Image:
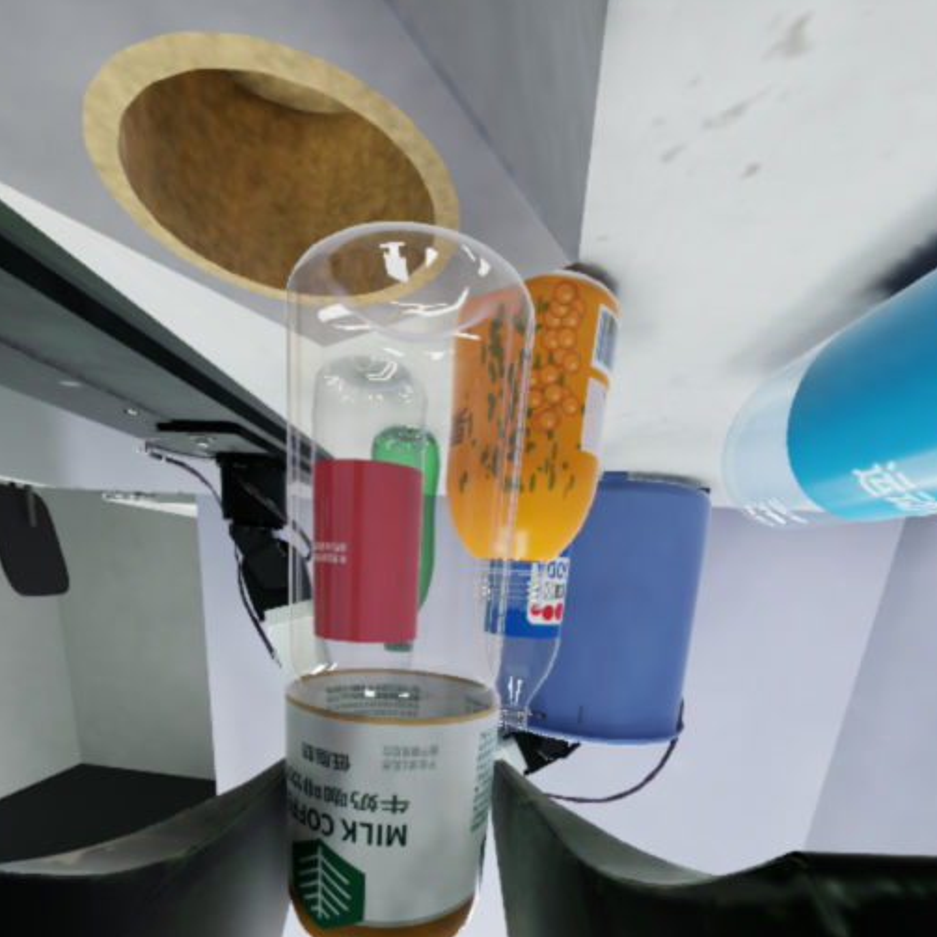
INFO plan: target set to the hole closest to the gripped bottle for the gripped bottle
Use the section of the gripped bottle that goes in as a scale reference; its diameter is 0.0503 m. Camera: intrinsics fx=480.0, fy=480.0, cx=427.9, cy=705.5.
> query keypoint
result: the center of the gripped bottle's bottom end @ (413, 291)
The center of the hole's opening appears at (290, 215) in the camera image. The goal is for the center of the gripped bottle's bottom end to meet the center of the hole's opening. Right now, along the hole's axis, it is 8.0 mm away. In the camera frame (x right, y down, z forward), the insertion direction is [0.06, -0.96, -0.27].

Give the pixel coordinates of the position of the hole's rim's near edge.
(265, 73)
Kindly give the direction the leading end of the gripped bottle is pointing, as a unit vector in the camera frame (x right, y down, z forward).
[0.06, -0.96, -0.25]
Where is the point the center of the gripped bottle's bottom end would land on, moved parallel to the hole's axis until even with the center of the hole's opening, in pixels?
(415, 243)
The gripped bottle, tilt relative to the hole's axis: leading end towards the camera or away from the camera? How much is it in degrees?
Away, 1°
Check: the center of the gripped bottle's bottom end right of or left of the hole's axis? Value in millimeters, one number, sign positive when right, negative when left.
24.0
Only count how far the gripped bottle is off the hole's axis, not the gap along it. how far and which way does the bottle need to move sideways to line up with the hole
24.0 mm left
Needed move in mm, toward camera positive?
1.8 mm
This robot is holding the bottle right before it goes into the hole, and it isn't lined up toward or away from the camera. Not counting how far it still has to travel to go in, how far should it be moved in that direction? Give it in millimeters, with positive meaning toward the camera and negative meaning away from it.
+1.8 mm
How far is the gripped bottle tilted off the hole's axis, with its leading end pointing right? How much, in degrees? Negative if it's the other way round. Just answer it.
1
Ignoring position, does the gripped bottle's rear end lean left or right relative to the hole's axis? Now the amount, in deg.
Left, 1°
